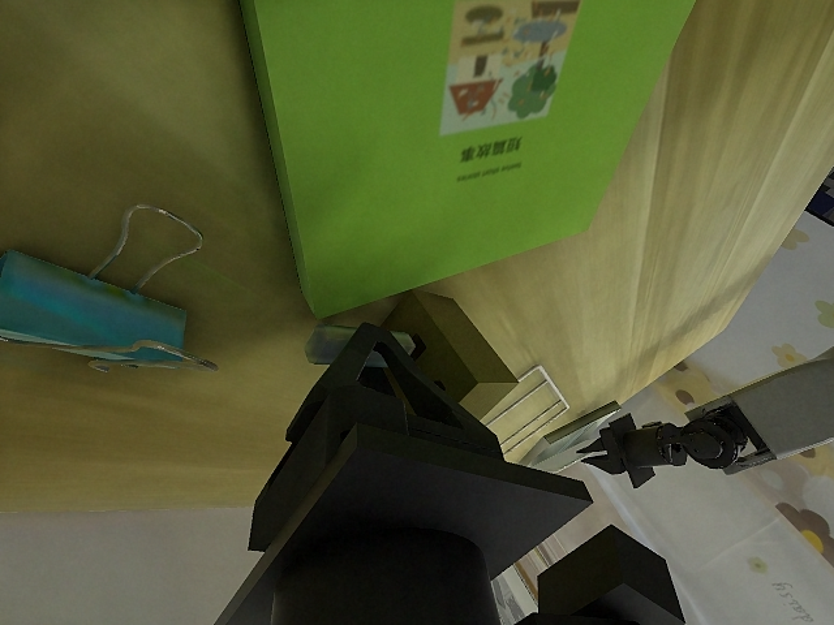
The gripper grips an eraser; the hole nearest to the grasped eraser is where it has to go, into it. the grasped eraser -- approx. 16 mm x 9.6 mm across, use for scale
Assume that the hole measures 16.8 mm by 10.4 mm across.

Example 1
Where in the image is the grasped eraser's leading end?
(405, 350)
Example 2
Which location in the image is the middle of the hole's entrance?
(411, 351)
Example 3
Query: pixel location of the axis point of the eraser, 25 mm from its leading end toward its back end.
(363, 347)
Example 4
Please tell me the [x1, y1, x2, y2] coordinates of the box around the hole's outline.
[397, 332, 427, 370]
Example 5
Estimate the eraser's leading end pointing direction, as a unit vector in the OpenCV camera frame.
[0.76, 0.12, 0.64]
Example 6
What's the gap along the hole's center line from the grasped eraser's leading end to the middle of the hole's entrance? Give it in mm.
3 mm
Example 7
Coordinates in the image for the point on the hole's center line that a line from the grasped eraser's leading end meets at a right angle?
(408, 351)
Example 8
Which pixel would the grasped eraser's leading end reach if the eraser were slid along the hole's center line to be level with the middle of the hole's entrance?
(409, 351)
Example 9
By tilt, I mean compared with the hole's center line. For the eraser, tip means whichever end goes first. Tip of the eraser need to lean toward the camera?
No
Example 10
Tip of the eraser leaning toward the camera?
Yes
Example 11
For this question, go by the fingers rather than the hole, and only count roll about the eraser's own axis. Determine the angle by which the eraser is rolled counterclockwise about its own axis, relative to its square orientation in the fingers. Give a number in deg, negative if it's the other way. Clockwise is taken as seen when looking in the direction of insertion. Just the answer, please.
1
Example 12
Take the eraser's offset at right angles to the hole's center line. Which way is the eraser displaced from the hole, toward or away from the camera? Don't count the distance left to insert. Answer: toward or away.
away
